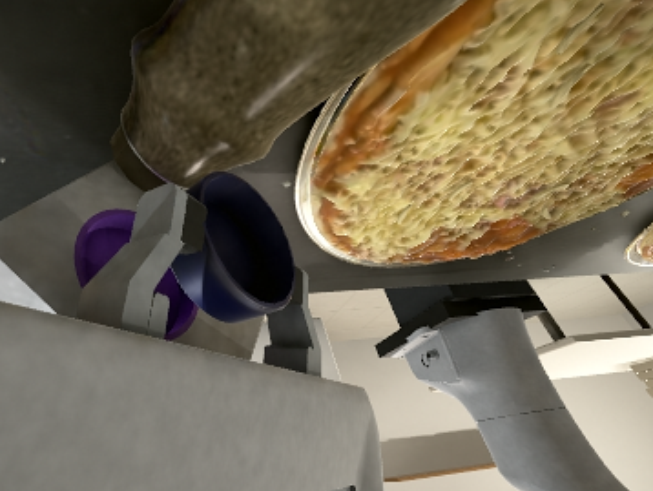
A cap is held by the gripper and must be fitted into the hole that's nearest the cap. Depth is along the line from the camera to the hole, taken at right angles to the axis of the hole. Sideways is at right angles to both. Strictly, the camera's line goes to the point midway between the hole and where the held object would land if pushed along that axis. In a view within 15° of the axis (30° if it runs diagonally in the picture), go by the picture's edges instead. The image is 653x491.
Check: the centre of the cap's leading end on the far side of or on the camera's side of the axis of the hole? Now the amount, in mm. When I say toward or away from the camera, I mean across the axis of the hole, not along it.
4.7 mm to the far side

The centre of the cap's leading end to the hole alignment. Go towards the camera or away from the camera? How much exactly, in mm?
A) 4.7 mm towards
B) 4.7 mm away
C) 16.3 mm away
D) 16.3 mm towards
A

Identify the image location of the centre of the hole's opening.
[144, 271]

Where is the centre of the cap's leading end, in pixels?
[214, 257]

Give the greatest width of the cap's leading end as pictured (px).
137

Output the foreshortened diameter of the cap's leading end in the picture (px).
81

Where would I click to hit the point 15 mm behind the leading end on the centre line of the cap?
[242, 242]

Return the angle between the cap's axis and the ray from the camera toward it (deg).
54

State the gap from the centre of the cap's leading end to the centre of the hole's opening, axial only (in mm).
32.8

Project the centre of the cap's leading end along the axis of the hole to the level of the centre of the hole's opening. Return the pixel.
[166, 289]
